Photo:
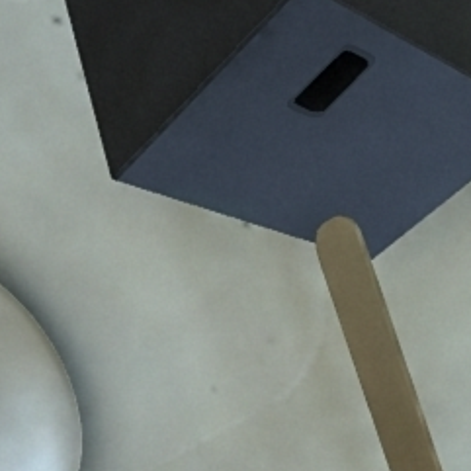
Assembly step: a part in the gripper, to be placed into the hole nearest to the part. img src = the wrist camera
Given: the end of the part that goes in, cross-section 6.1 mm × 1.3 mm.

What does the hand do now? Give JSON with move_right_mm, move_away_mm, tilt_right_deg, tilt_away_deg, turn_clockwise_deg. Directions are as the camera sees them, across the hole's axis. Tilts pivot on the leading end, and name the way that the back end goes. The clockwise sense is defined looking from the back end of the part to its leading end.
{"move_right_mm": 4.9, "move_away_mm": 1.8, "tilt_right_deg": 0, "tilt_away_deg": -11, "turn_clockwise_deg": -3}

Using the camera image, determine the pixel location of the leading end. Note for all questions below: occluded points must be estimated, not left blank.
(331, 221)

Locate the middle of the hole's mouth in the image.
(332, 82)

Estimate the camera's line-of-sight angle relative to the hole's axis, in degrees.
51

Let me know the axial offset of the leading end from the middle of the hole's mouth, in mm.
18.1

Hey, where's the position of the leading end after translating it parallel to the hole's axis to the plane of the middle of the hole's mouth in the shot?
(287, 86)

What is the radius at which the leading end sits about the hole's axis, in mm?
5.2
